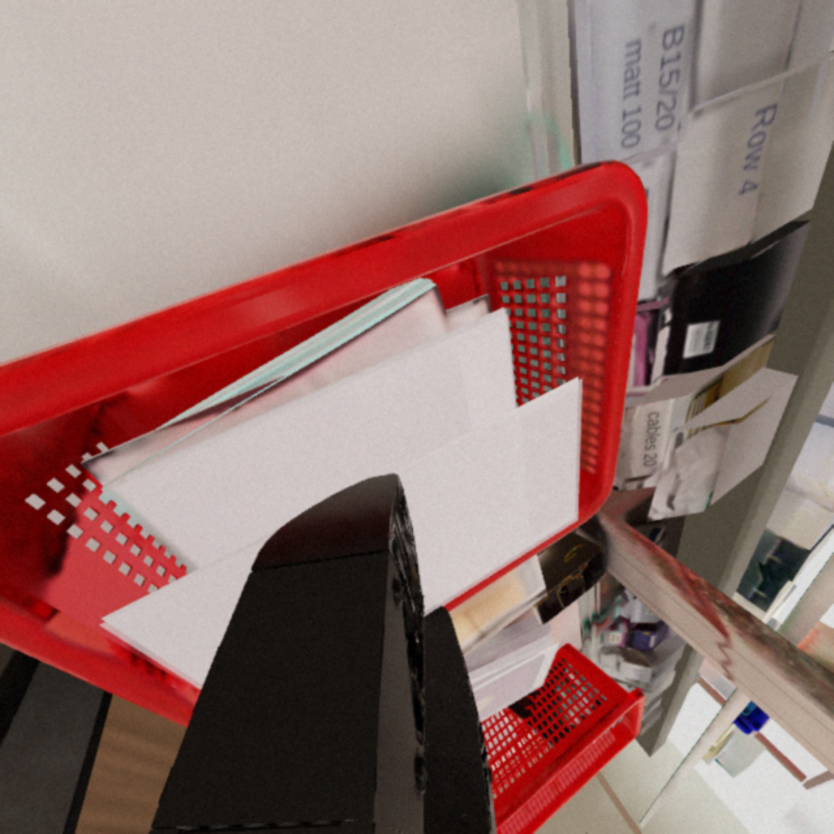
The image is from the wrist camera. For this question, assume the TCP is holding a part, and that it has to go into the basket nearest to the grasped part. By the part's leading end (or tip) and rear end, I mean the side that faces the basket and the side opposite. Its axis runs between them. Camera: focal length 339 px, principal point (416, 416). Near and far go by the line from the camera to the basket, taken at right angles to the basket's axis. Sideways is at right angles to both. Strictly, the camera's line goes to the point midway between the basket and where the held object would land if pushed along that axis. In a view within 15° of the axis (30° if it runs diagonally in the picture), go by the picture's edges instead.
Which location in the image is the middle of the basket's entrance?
(410, 502)
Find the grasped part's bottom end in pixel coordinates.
(413, 551)
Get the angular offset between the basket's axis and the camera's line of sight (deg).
46.9
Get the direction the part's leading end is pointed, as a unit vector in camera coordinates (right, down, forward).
[-0.42, -0.42, 0.81]
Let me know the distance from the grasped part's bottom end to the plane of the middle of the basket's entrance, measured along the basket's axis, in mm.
8.7
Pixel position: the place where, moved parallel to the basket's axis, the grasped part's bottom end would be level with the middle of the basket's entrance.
(405, 537)
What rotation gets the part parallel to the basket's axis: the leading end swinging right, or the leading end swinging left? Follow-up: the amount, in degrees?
0.5 degrees left
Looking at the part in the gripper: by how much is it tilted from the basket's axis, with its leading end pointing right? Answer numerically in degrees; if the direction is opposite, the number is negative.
0.5
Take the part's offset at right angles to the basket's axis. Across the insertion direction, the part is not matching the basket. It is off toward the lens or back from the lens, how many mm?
Back from the lens, 16.1 mm.
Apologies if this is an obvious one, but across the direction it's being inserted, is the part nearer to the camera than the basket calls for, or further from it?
further
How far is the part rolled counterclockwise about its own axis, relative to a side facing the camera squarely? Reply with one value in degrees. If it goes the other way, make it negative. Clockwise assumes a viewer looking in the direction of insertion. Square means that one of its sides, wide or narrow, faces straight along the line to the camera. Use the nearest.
-4.1
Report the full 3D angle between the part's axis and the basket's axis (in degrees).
0.6
